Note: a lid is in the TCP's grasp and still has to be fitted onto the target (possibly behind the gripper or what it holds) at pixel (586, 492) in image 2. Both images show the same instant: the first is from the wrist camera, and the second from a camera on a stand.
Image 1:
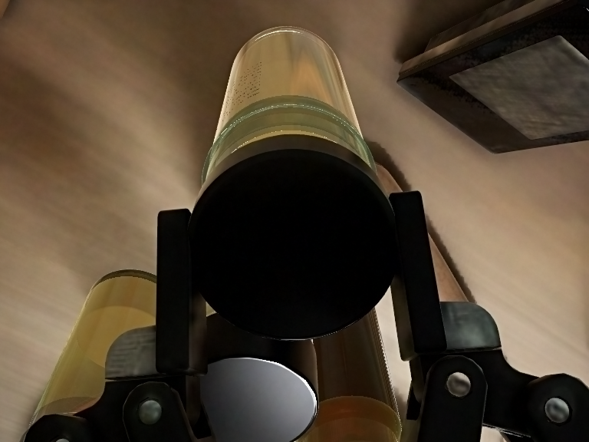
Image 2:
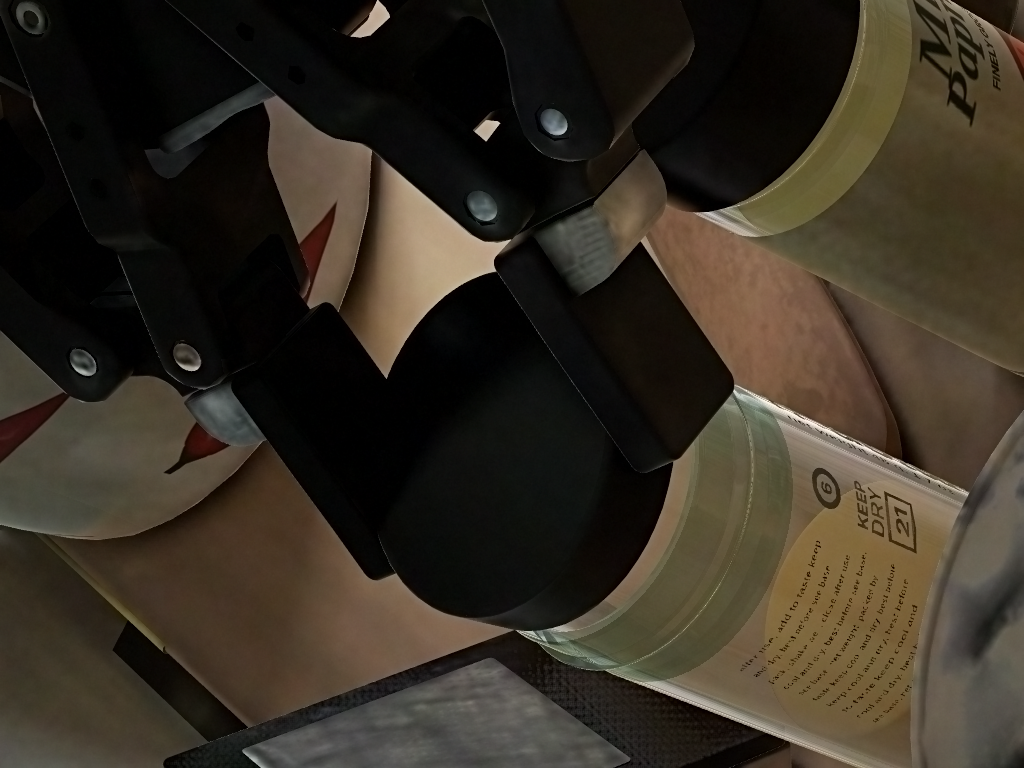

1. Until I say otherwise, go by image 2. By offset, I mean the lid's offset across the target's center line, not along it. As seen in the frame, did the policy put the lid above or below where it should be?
Above
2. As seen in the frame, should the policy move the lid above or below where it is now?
Below
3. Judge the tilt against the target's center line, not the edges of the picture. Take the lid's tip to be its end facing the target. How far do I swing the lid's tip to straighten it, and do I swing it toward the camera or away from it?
5°, toward the camera
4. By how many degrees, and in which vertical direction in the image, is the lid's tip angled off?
7° up
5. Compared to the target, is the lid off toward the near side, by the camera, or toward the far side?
Toward the far side, 2.0 mm.
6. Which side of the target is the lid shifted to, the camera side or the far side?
The far side, 2.0 mm.
